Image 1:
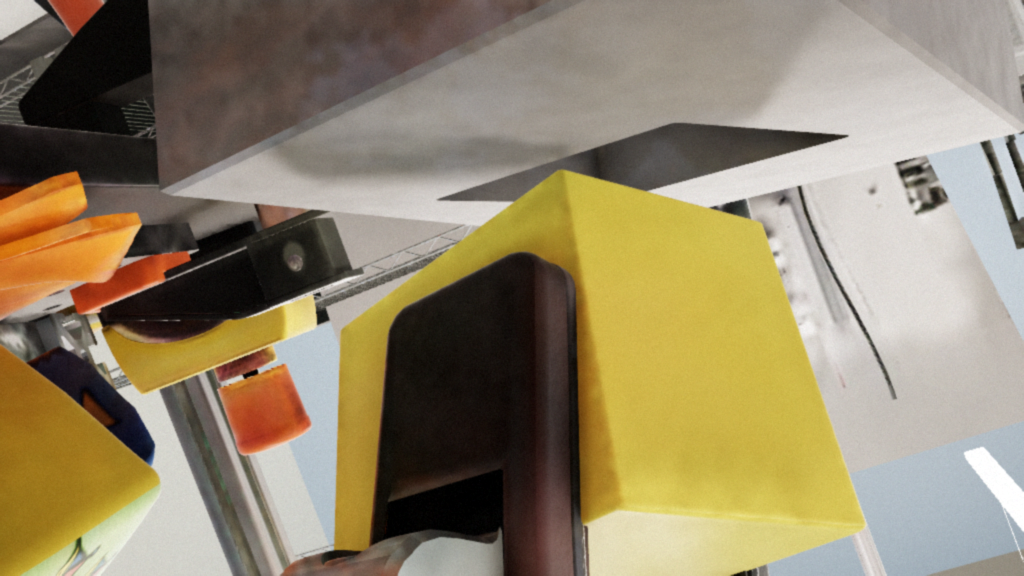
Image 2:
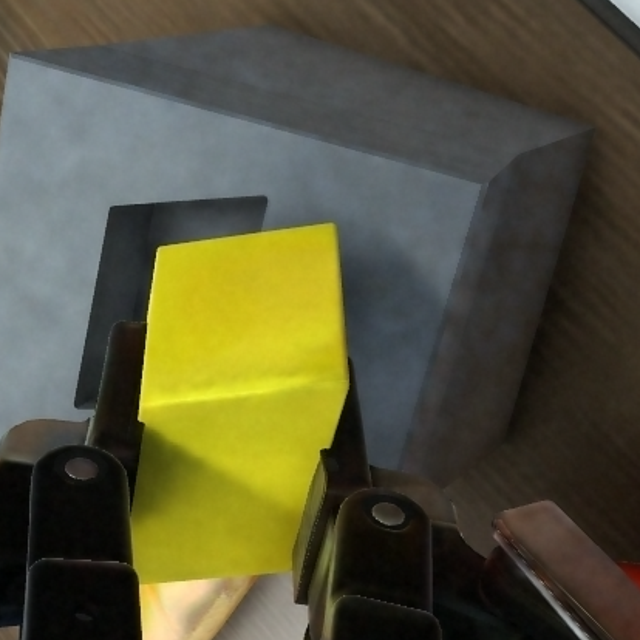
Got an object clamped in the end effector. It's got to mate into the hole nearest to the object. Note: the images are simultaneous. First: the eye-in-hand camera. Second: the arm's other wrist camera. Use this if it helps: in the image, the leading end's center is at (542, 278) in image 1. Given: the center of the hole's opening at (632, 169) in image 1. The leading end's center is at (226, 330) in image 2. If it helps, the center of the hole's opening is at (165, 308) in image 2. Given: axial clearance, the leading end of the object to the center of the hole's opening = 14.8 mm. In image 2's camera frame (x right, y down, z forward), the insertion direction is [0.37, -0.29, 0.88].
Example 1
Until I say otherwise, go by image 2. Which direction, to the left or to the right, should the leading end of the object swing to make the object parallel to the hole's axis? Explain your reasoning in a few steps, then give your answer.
Leading end at (226, 330)
30 mm back along its center line: (219, 457)
If it were straight, that would be at (158, 380)
The difference has a component of 52.5 px to the right
At about 6.45 px/mm, that's 52.5 / 6.45 = 8.1 mm
Its rear end leans asin(8.1 / 30) = 16° that way, so its leading end points to the left
=> Right
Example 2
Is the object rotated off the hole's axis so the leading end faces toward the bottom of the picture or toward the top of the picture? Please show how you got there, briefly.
Leading end at (226, 330)
30 mm back along its center line: (219, 457)
If it were straight, that would be at (158, 380)
The difference has a component of 78.3 px toward the bottom of the picture
At about 6.47 px/mm, that's 78.3 / 6.47 = 12.1 mm
Its rear end leans asin(12.1 / 30) = 24° that way, so its leading end points toward the top of the picture
=> Up
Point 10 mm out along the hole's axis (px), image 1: (641, 240)
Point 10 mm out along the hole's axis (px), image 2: (143, 321)
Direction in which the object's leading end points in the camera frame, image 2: [0.07, -0.67, 0.74]
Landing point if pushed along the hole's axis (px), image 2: (254, 310)
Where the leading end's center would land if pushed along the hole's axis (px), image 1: (529, 163)
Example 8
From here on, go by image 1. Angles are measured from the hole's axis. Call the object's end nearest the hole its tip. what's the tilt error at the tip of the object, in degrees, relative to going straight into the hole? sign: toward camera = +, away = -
-29°
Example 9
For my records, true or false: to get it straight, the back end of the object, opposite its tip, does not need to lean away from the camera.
False
